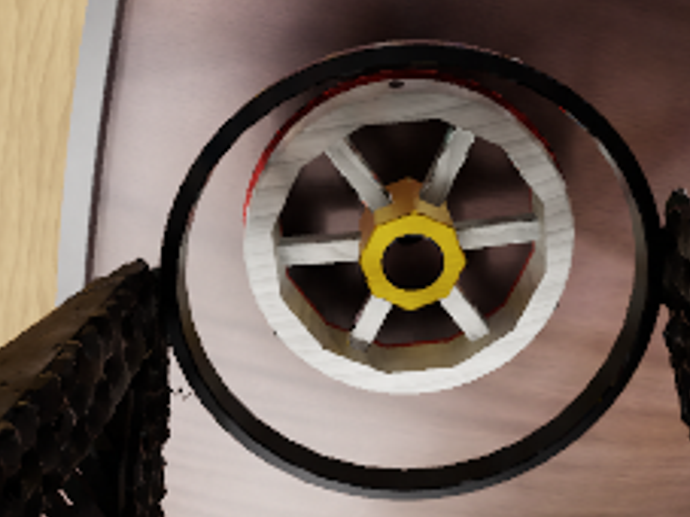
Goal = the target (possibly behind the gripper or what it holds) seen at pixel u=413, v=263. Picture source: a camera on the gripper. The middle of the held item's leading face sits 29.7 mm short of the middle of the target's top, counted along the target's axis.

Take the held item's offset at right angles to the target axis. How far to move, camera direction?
8 mm away from the camera.

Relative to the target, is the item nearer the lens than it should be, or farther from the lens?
Nearer

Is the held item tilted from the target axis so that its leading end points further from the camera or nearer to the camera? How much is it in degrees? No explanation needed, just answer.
0°

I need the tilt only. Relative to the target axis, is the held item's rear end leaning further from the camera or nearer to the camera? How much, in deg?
0°

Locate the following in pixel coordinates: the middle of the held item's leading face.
(414, 289)

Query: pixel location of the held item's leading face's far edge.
(445, 475)

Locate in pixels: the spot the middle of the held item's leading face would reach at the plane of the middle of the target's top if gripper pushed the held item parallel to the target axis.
(404, 223)

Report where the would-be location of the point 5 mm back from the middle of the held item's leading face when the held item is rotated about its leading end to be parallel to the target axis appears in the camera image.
(416, 303)
